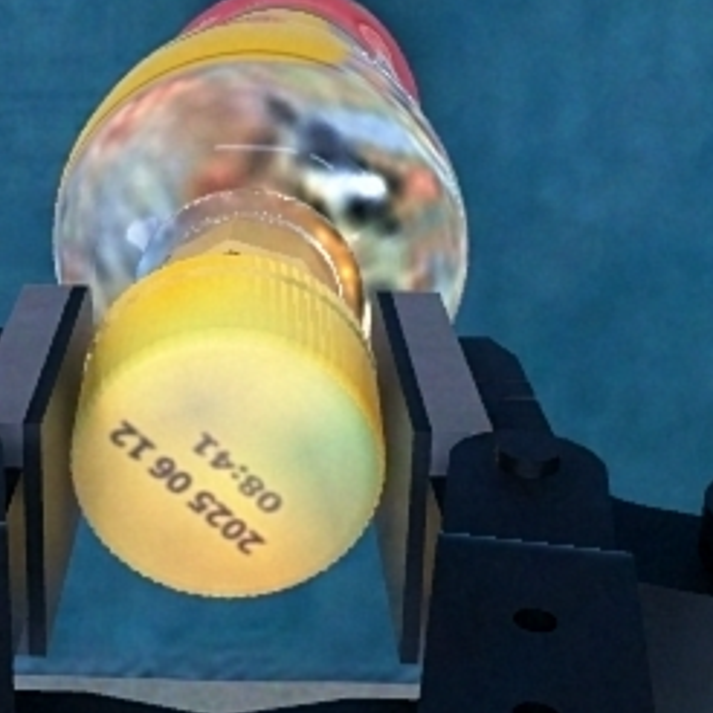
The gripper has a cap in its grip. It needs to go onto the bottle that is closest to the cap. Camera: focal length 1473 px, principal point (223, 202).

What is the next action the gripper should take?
Swing the cap's rear end 5° left and 11° closer to the camera, pivoting on its leading end. Shift the cap 5.0 mm farther from the camera. Then slide it straight on.
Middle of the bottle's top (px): (241, 335)
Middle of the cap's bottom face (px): (230, 385)
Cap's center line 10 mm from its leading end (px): (228, 437)
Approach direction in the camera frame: [0.07, -0.20, 0.98]
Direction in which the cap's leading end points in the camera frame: [0.02, -0.40, 0.92]
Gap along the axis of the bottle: 34.3 mm
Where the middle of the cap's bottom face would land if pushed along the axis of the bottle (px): (248, 298)
